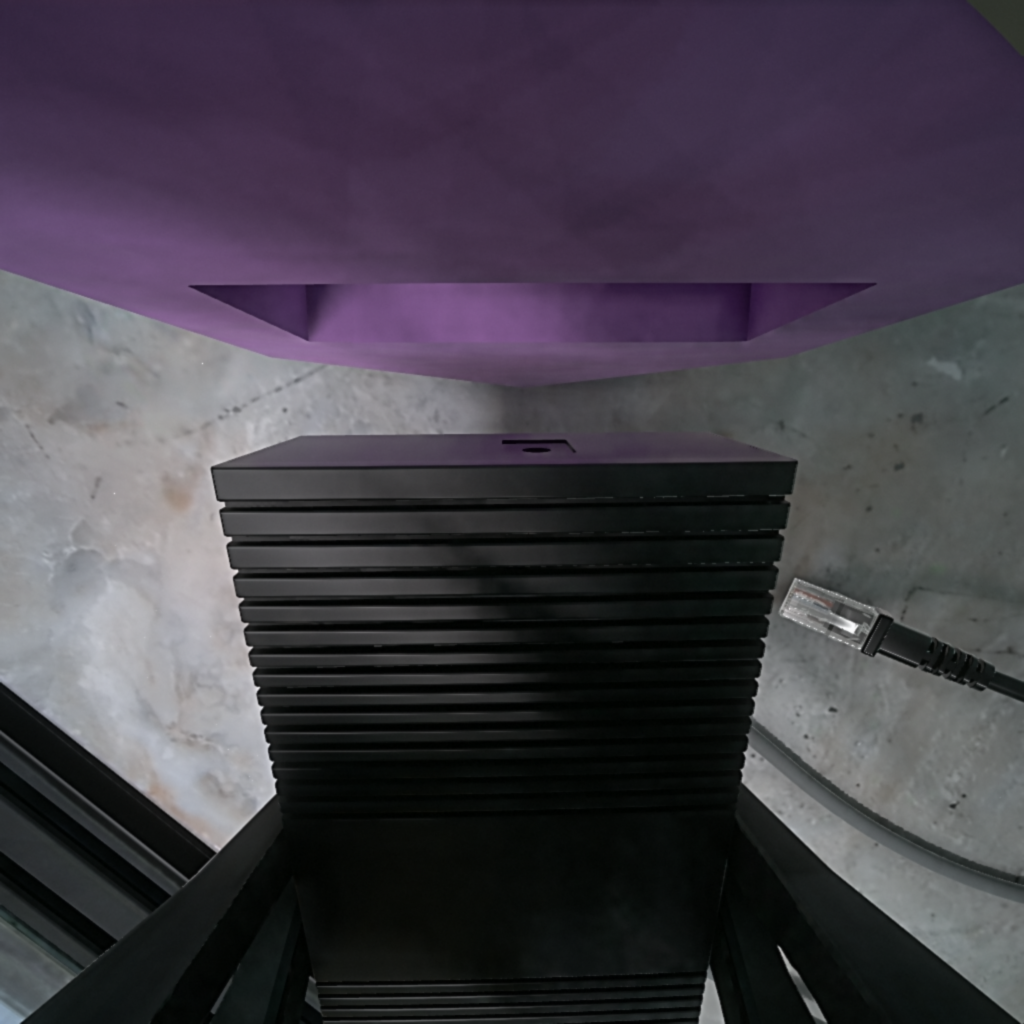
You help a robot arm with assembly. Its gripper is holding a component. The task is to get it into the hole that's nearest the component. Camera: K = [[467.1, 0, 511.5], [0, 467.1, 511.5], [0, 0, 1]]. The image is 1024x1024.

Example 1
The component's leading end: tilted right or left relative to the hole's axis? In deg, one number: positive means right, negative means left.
-1
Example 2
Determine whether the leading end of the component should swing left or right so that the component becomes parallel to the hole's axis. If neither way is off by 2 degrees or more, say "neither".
neither
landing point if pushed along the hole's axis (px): [506, 322]
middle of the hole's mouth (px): [526, 319]
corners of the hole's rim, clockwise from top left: [183, 284], [882, 281], [744, 342], [310, 342]
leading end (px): [506, 445]
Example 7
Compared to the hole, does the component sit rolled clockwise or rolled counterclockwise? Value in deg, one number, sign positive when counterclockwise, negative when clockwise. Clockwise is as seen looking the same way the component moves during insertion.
-2
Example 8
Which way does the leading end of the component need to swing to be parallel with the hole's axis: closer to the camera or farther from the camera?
farther
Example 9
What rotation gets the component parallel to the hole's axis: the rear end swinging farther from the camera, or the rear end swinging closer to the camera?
closer
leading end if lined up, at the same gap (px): [525, 446]
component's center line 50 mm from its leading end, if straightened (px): [505, 771]
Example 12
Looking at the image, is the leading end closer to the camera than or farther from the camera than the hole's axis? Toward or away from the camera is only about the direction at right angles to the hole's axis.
farther
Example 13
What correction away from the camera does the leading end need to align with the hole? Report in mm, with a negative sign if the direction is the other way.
-1.5
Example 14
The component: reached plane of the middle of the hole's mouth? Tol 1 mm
no
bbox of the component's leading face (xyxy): [206, 431, 801, 467]
